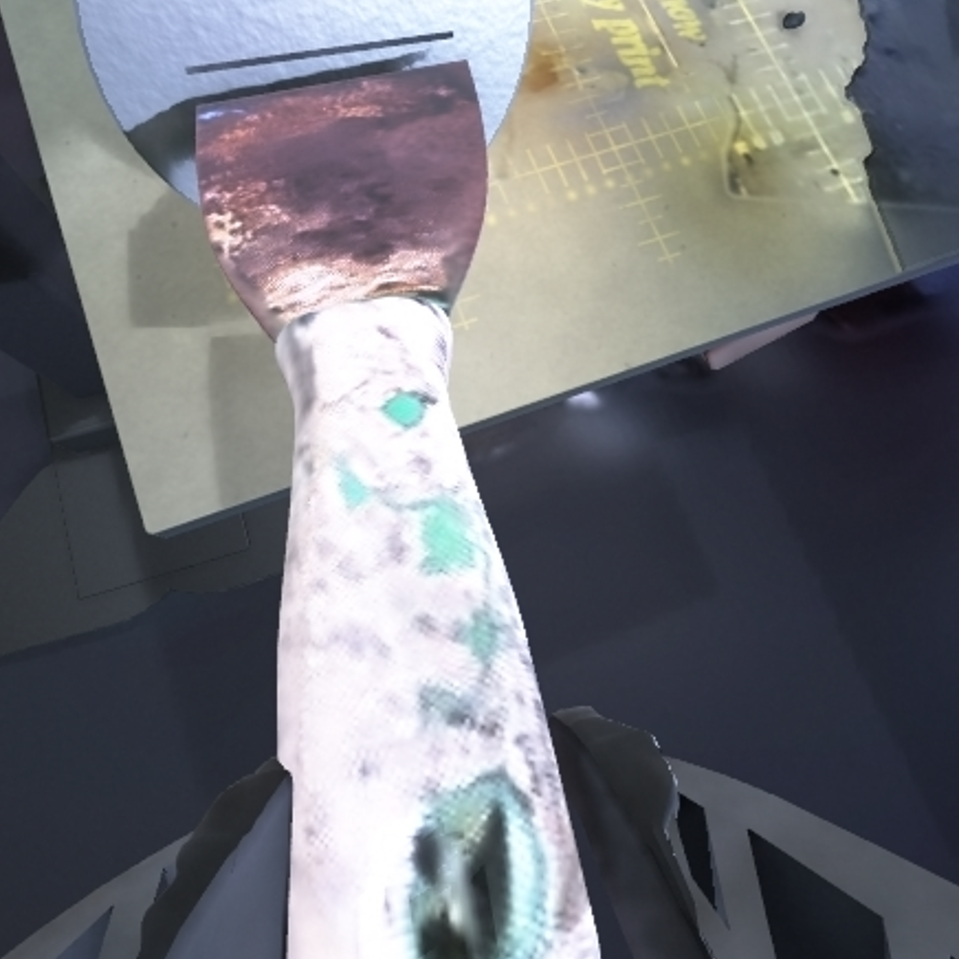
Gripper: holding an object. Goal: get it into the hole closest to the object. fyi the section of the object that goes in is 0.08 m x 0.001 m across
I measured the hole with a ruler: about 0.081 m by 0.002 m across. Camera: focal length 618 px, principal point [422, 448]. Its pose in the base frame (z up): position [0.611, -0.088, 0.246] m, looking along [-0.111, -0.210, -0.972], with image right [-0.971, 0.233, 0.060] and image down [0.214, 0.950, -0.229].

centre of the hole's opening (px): [323, 52]
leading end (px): [332, 83]
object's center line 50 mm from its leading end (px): [344, 177]
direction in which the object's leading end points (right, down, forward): [-0.15, -0.80, 0.58]
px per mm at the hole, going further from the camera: 3.7
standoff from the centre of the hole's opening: 12.6 mm
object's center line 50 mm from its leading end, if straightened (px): [363, 174]
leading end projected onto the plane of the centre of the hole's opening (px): [325, 64]
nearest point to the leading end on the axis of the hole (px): [329, 70]
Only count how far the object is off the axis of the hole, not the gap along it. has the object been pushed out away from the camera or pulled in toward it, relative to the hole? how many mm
pushed out away from the camera, 3.5 mm
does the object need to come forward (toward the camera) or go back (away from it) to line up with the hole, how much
forward, 3.5 mm
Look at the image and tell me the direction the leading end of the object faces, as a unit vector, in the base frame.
[-0.09, -0.92, -0.39]
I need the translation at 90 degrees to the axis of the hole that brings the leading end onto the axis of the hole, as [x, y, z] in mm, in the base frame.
[0.2, -1.4, 3.2]
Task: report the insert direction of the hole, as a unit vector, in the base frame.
[0.00, -0.92, -0.39]
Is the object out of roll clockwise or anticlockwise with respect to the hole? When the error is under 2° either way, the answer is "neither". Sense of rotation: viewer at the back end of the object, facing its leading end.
anticlockwise
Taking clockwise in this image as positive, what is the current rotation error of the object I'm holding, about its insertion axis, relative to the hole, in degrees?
-4°
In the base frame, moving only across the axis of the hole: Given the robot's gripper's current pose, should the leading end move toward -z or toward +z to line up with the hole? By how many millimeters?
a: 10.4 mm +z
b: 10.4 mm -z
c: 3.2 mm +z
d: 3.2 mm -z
c
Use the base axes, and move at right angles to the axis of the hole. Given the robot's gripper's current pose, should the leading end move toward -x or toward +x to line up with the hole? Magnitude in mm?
+x, 0.2 mm
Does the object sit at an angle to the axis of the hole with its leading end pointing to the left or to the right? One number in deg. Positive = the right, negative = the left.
5
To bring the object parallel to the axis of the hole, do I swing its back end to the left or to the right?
right
